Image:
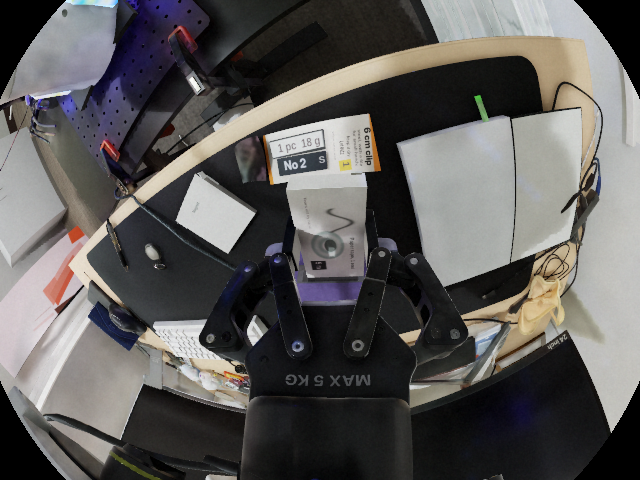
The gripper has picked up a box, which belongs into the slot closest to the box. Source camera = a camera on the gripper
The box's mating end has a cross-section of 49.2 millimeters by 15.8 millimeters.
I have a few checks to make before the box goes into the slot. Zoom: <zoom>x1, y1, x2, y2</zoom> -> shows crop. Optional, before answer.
<zoom>270, 160, 440, 330</zoom>
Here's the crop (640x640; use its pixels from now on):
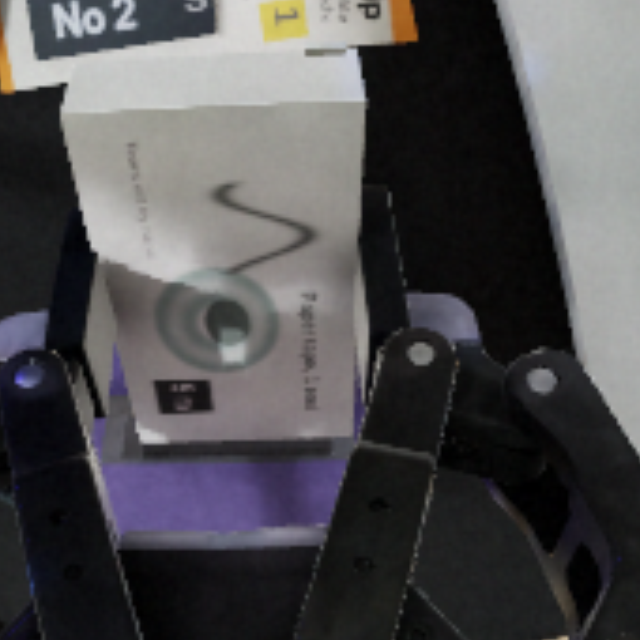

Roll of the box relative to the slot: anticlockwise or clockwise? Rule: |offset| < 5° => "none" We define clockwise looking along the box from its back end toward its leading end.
none

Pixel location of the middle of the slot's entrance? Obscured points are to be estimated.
(227, 426)

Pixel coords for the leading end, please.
(246, 413)

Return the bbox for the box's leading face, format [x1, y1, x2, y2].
[141, 383, 352, 444]

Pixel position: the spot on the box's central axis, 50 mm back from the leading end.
(232, 263)

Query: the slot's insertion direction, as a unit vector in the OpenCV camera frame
[0.11, 0.66, 0.74]

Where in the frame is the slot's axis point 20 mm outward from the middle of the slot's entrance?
(220, 377)

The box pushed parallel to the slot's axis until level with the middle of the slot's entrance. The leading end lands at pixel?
(248, 430)
